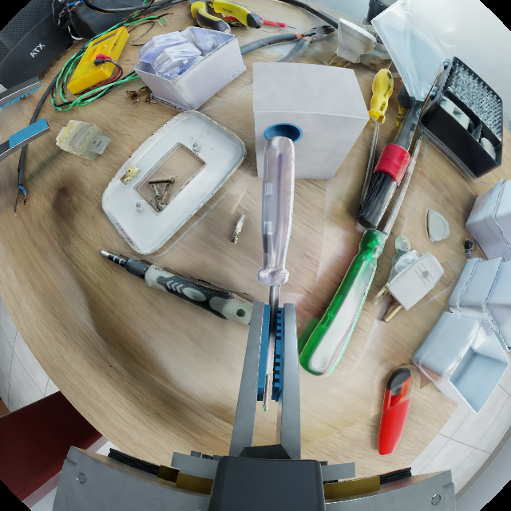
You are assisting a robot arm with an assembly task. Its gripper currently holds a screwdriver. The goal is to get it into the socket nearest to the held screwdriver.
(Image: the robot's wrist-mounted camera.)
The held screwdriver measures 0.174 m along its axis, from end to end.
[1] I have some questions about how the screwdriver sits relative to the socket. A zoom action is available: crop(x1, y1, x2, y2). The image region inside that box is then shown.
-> crop(200, 100, 350, 250)
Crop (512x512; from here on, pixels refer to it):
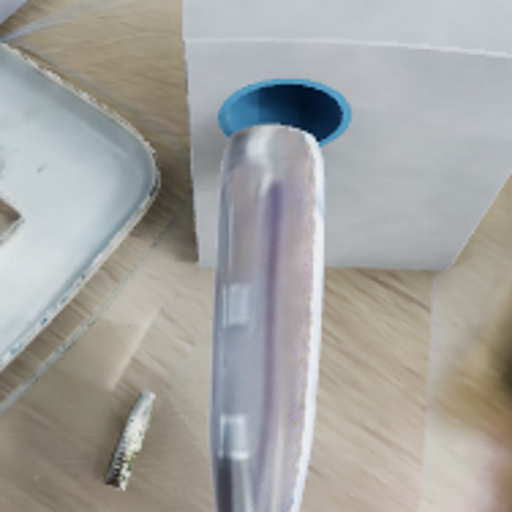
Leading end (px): (273, 135)
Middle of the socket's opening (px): (285, 118)
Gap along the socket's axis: 3.6 mm
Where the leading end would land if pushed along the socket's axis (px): (272, 118)
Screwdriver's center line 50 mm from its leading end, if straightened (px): (287, 424)
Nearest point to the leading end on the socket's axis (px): (286, 134)

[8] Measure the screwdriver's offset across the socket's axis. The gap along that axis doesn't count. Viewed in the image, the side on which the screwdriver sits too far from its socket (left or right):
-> Left

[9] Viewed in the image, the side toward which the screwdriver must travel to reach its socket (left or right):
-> Right

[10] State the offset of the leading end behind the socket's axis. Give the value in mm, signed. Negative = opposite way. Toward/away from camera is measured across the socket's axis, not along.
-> 0.0

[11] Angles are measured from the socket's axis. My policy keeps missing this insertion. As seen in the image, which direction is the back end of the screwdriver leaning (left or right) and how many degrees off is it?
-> Left, 5 degrees

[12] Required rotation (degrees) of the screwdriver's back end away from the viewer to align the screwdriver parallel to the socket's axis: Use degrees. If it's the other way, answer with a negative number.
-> -10

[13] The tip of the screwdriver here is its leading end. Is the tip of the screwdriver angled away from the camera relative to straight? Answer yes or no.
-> no
